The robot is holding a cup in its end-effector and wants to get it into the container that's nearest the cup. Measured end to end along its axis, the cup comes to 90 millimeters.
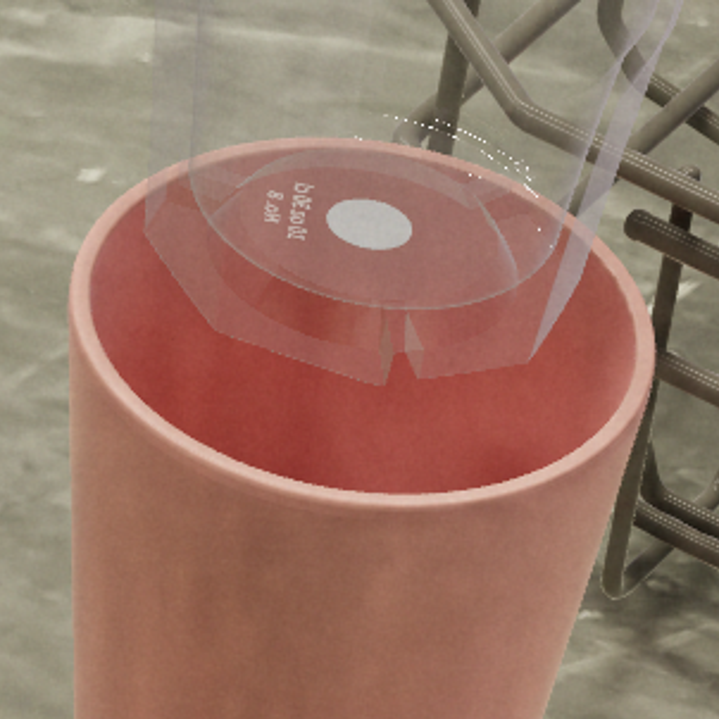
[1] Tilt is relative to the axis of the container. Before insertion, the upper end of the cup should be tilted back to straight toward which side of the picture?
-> Left

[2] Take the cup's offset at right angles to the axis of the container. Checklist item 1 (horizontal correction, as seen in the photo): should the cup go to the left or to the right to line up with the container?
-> Right

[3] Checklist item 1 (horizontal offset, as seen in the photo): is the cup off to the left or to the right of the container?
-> Left

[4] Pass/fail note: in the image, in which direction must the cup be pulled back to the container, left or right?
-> Right

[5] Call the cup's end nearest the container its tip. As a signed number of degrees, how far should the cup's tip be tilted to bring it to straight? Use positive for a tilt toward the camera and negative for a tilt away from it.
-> -4°

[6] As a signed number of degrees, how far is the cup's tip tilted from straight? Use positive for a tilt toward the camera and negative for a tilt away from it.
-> +4°

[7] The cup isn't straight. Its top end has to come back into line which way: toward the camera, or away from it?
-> toward

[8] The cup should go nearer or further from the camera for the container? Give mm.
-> Nearer, 9.8 mm.

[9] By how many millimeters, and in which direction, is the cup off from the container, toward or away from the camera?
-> 9.8 mm away from the camera

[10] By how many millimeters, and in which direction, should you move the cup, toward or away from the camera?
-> 9.8 mm toward the camera
